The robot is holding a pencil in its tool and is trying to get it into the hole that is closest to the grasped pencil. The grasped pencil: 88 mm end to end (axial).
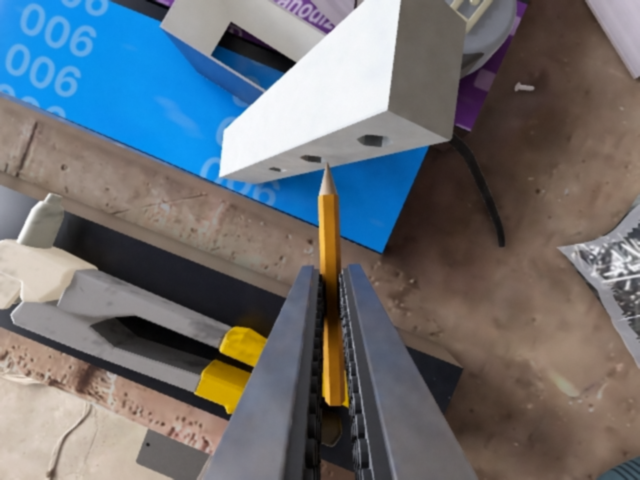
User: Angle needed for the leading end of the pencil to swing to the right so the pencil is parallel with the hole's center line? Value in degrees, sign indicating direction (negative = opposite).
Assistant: +8
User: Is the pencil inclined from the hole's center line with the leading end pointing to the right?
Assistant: No
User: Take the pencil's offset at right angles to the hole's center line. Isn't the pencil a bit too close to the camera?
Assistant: Yes
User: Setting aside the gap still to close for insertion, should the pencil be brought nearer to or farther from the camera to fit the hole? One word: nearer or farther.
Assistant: farther
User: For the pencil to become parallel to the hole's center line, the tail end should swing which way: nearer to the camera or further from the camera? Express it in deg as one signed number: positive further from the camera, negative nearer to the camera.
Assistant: +1
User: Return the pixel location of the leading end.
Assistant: (327, 162)
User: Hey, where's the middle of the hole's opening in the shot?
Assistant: (313, 159)
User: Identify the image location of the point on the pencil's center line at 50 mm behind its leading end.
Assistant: (331, 299)
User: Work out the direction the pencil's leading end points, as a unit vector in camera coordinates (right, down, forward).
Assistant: [-0.03, -1.00, -0.03]
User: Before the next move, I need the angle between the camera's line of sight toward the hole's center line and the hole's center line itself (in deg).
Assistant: 76°
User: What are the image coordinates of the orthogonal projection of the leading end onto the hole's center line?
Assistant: (312, 163)
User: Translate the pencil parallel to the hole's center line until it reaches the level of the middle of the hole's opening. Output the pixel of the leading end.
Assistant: (327, 158)
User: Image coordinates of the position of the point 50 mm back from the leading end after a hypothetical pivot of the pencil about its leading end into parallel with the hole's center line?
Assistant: (311, 298)
